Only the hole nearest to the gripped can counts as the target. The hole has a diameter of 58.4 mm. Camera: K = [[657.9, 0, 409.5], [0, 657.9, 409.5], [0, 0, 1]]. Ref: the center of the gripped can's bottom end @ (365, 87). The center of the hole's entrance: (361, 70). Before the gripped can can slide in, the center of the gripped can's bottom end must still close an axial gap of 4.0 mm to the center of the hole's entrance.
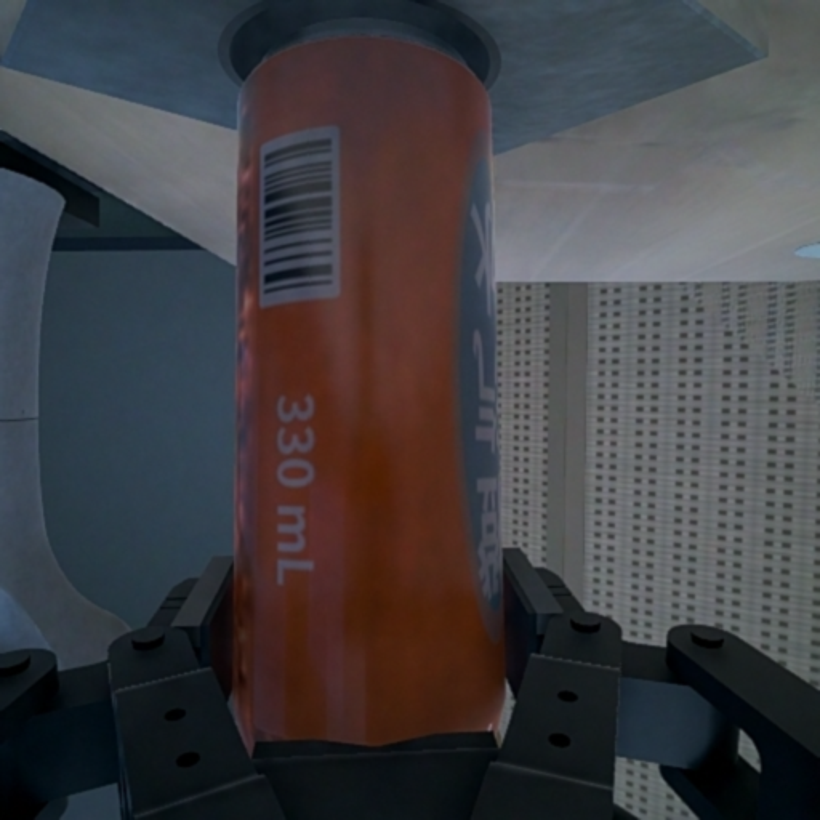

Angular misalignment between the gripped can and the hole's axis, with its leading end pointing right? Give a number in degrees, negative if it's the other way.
-1

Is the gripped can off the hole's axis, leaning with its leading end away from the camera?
Yes

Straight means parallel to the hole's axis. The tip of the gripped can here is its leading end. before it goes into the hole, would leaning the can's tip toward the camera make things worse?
no

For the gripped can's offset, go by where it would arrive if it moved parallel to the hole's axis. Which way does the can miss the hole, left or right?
right

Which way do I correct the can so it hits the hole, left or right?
left
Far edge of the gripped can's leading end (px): (365, 140)
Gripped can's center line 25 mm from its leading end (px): (366, 193)
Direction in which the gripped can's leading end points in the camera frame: [-0.01, -1.00, 0.08]
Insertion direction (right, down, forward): [0.01, -1.00, -0.03]
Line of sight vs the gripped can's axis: 59 degrees
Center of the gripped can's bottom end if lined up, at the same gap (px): (361, 88)
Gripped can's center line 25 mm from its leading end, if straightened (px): (365, 197)
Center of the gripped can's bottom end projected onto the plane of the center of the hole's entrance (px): (365, 69)
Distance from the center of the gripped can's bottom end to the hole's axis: 1.1 mm
